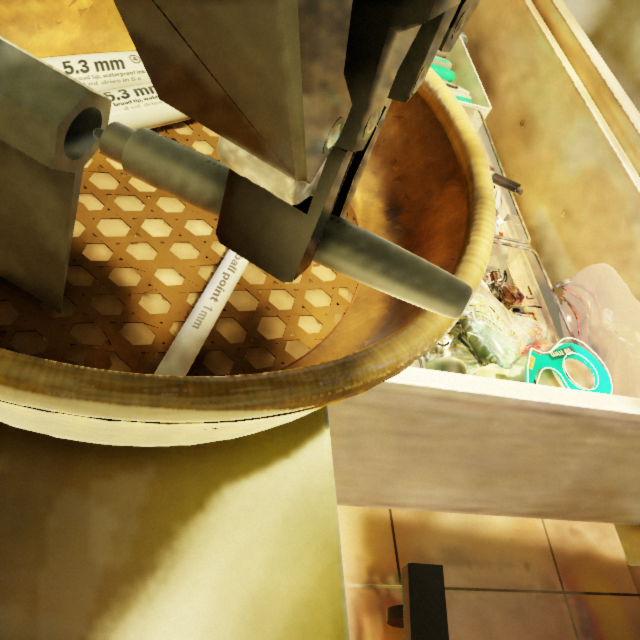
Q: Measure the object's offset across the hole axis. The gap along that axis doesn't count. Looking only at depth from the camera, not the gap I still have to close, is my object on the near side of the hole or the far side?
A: It's on the near side.

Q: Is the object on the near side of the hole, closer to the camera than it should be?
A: Yes

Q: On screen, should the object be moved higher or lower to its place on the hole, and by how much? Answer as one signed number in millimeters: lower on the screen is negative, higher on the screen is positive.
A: -2 mm

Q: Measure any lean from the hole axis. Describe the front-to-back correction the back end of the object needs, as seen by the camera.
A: Leaning away from the camera

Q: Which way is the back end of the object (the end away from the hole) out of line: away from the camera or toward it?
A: Toward it

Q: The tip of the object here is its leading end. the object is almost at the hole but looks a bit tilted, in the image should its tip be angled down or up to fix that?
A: its tip should be angled up.
